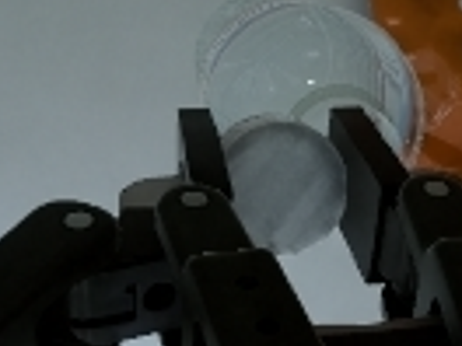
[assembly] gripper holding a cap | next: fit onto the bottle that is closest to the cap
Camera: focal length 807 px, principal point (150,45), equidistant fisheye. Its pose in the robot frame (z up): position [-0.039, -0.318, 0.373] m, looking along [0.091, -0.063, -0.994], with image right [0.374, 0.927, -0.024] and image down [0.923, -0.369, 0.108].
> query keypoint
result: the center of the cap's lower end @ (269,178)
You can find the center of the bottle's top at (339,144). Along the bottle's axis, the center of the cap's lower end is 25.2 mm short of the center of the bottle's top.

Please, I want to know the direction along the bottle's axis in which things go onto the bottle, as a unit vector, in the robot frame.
[0.00, 0.00, -1.00]

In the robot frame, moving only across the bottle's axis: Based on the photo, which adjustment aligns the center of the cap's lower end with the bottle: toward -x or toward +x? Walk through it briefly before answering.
Move to the right ≈ 20.6 mm, along [0.37, 0.93, 0.00]
Move toward the bottom of the picture ≈ -1.4 mm, along [0.93, -0.37, 0.00]
x: 20.6 × 0.37 + -1.4 × 0.93 = 6.3 mm
Answer: +x

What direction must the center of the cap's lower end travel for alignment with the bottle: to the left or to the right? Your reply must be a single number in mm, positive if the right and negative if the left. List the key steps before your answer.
Leading end at (269,178), bottle at (339,144)
Gap along the axis ≈ 25.2 mm
Pushed straight on, it lands at (256,151)
Its miss has a component of 82.5 px to the left
Scale that way ≈ 4.01 px/mm
Offset = 82.5 / 4.01 = 20.6 mm
Answer: 20.6

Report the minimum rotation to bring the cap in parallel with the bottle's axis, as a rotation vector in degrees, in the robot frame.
[5, 4, 0]

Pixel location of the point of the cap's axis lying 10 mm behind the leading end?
(277,187)

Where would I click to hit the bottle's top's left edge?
(279,145)

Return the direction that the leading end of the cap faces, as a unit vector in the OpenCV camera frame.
[-0.03, -0.02, 1.00]

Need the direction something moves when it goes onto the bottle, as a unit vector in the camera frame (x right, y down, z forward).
[0.02, -0.11, 0.99]

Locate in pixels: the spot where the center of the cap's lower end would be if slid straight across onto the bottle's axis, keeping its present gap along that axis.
(363,170)

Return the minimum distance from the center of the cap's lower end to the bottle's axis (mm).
20.6 mm
